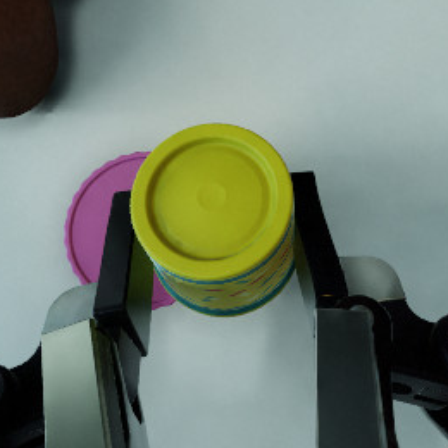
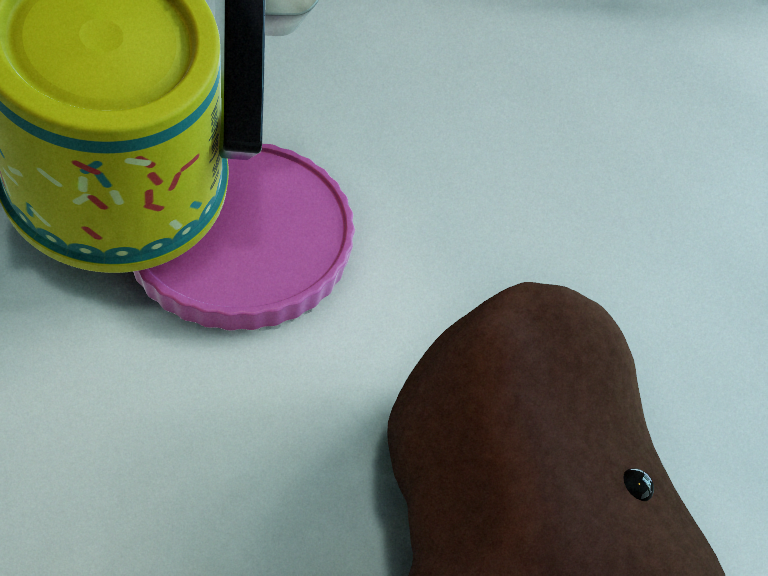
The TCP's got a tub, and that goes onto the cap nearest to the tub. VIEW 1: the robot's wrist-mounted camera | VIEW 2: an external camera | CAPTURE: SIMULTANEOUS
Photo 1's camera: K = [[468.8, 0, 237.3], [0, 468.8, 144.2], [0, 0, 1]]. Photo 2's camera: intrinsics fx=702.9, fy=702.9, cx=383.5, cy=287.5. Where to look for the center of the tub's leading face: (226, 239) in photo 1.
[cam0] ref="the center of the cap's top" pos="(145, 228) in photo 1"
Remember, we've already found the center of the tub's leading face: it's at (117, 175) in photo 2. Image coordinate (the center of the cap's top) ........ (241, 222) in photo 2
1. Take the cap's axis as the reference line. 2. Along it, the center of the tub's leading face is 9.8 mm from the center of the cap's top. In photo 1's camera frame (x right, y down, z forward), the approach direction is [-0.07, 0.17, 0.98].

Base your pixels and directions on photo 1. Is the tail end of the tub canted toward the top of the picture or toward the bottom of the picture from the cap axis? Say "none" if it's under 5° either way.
Up
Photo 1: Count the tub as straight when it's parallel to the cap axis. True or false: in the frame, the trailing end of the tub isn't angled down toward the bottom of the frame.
True
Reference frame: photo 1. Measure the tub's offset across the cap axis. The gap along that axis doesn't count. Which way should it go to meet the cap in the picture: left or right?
Left
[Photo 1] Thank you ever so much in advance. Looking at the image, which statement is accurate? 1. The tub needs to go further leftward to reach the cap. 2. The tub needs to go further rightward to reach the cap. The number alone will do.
1
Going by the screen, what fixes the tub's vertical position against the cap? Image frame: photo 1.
Bring it higher
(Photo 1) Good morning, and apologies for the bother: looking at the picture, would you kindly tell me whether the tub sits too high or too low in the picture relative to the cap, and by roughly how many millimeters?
Too low, by 3.4 mm
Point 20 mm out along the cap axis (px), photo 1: (136, 229)
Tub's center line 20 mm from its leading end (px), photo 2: (111, 124)
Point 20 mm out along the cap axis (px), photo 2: (241, 161)
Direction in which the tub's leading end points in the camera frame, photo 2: [-0.28, 0.34, 0.90]
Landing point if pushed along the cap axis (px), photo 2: (123, 204)
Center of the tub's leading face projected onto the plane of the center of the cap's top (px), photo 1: (225, 238)
